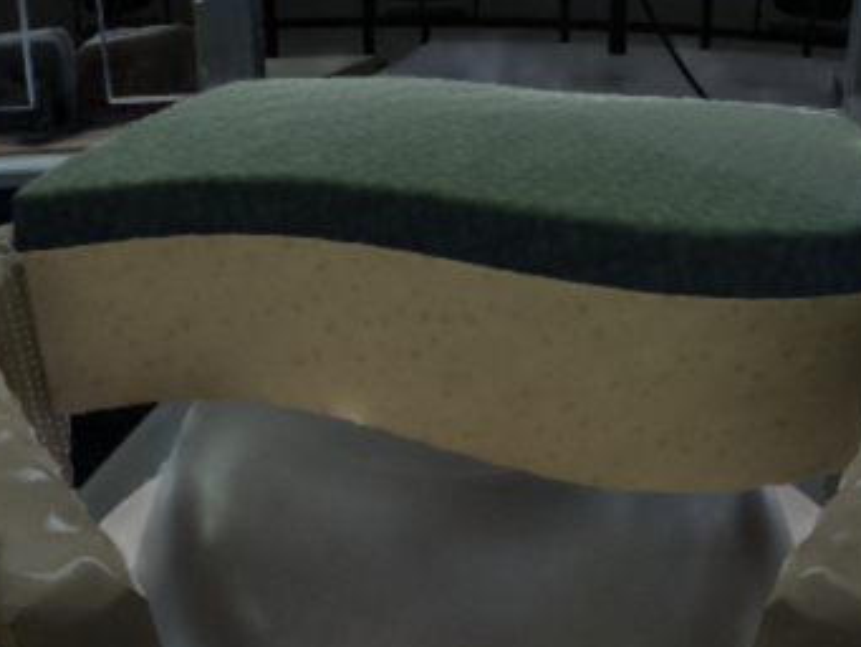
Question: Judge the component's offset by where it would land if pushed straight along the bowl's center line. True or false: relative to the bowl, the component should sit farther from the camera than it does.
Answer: True
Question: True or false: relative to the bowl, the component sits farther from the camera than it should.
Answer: False
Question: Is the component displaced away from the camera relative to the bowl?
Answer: No
